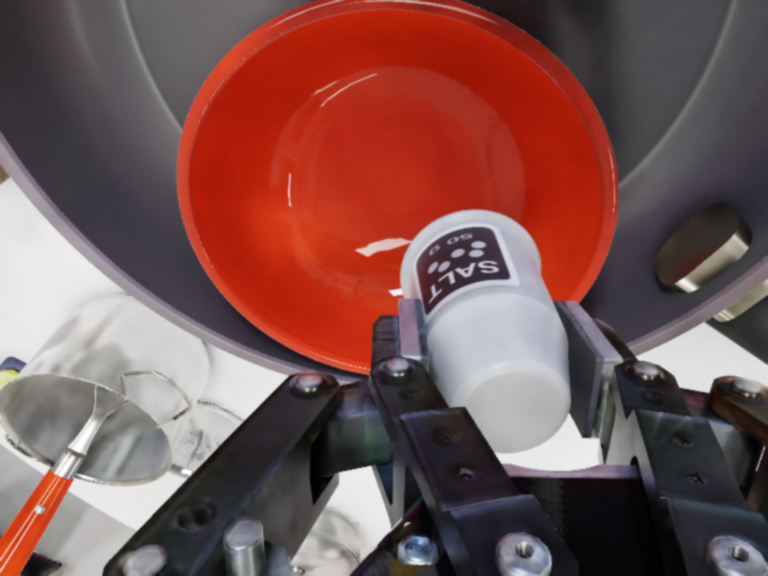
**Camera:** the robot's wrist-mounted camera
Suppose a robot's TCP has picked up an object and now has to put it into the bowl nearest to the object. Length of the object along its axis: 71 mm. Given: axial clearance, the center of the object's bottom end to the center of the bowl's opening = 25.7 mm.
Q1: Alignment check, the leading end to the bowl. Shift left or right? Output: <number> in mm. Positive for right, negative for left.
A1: -29.1

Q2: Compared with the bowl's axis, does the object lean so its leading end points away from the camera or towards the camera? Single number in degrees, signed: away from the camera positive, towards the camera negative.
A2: +10

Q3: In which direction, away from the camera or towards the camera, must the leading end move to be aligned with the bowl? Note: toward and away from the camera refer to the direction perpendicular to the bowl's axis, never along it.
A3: Away

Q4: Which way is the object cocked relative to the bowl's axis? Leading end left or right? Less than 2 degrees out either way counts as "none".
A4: Left
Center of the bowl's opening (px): x=390, y=229
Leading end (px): x=469, y=273
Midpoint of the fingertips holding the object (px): x=481, y=327
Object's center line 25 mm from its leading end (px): x=481, y=311
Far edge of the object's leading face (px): x=463, y=331
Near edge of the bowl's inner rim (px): x=397, y=8
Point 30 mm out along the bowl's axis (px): x=381, y=277
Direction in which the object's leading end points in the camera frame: [-0.01, -0.47, 0.88]
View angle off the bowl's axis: 33 degrees
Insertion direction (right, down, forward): [0.10, -0.62, 0.78]
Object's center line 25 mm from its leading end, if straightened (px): x=470, y=322
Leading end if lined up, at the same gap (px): x=382, y=270
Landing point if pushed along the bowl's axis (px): x=468, y=231
